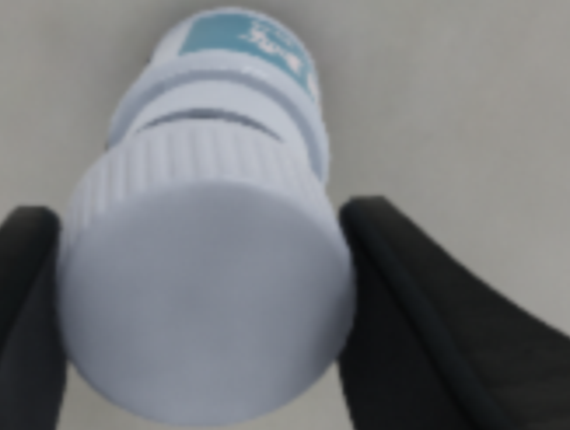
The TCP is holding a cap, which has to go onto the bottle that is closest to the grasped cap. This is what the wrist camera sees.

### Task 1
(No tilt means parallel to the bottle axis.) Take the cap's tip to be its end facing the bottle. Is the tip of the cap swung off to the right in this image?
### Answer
No.

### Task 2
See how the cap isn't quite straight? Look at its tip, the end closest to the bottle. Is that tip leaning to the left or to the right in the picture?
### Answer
Left
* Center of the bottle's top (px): [205, 210]
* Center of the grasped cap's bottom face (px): [197, 242]
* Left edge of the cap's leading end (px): [62, 222]
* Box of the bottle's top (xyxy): [101, 108, 312, 303]
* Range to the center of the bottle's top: 13.8 cm
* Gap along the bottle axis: 13 mm
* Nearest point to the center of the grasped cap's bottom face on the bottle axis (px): [198, 245]
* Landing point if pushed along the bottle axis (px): [205, 207]
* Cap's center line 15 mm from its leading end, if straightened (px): [186, 292]
